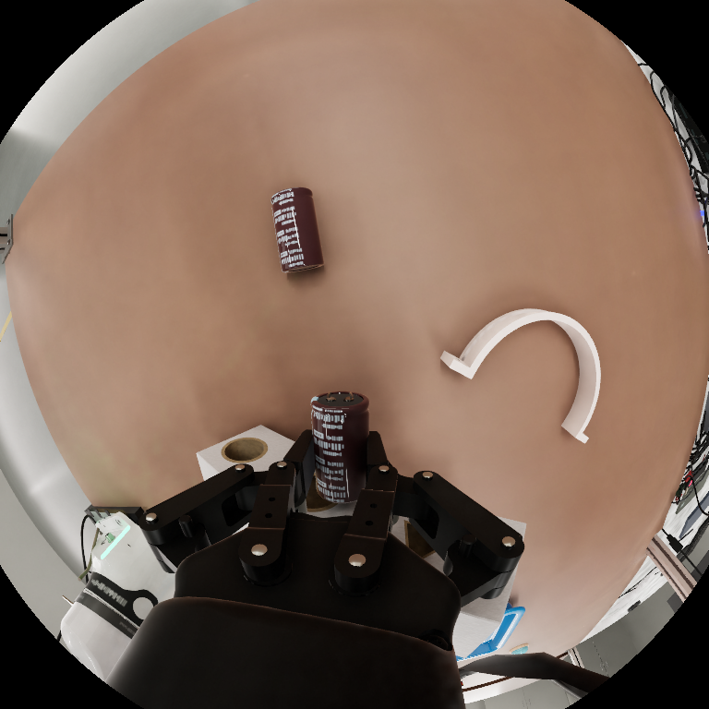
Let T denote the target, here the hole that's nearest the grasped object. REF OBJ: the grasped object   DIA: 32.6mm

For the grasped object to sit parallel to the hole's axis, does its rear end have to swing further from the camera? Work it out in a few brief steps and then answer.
If it were straight, the grasped object would be seen about 49° from end-on
It's seen about 54° from end-on
Its rear end leans 54 - 49 = 5° further from the camera, so its leading end points nearer to the camera
Answer: no
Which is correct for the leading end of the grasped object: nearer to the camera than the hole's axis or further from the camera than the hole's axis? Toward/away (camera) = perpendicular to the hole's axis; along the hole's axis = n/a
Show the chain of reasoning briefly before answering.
Leading end at [342, 488], hole at [313, 491]
Gap along the axis ≈ 6.5 mm
Pushed straight in, it lands at [342, 496]
Its miss has a component of 6.1 px nearer to the camera
Scale that way ≈ 0.99 px/mm
Offset = 6.1 / 0.99 = 6.2 mm
Answer: nearer
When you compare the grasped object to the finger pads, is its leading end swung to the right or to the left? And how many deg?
0°
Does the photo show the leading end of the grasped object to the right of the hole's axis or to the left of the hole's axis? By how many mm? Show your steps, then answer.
Leading end at [342, 488], hole at [313, 491]
Gap along the axis ≈ 6.5 mm
Pushed straight in, it lands at [342, 496]
Its miss has a component of 28.5 px to the right
Scale that way ≈ 1.54 px/mm
Offset = 28.5 / 1.54 = 18.5 mm
Answer: right, 18.5 mm
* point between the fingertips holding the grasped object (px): [341, 447]
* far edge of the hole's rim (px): [314, 475]
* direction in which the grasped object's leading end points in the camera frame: [0.01, 0.99, 0.15]
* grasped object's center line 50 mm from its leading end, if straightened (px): [341, 419]
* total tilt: 5°
